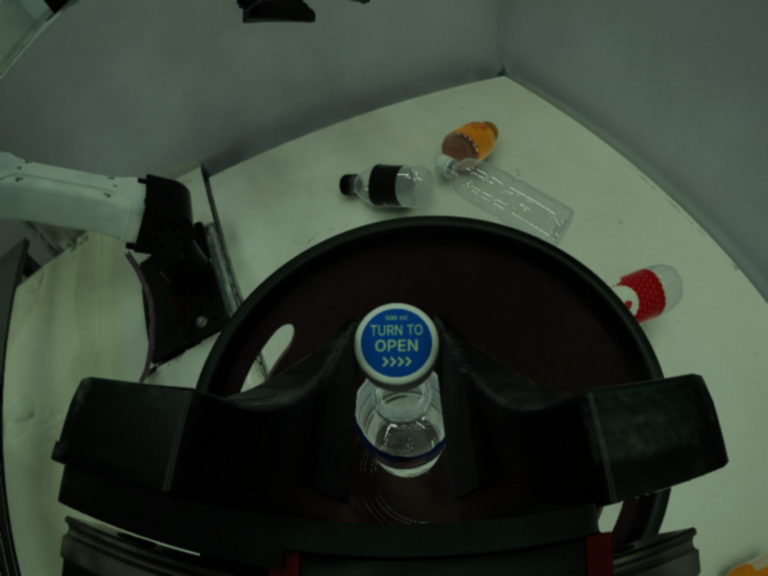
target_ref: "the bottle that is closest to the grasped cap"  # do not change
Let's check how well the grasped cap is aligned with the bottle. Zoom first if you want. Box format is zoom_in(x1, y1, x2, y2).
zoom_in(310, 270, 490, 450)
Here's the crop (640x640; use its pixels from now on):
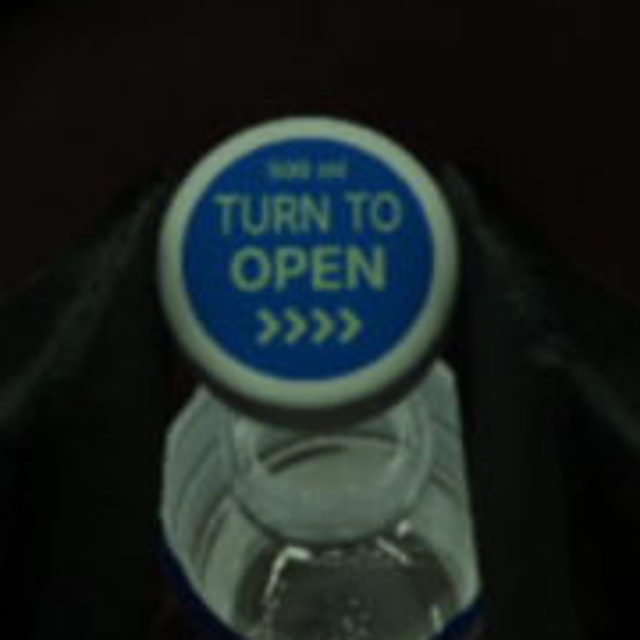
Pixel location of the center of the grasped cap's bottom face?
(311, 291)
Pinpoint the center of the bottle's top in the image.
(323, 412)
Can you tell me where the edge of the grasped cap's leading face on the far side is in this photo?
(294, 157)
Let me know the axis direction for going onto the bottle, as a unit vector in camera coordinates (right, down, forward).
[0.08, 0.54, 0.84]
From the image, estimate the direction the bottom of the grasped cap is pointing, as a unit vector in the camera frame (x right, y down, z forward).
[0.06, 0.39, 0.92]
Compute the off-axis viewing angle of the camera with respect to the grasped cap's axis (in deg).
13°
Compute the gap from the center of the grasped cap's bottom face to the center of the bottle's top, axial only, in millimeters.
35.7 mm
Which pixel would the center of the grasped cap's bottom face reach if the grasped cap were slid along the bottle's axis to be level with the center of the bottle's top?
(323, 395)
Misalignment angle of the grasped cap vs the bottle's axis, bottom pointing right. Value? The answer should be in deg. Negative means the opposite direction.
0
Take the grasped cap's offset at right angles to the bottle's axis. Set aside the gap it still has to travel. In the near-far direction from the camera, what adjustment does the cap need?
Move it nearer the camera.
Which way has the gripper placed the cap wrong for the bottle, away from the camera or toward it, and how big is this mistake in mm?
Away from the camera, 2.3 mm.
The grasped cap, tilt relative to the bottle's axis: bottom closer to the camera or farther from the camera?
Farther
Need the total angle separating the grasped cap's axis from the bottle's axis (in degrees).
10°
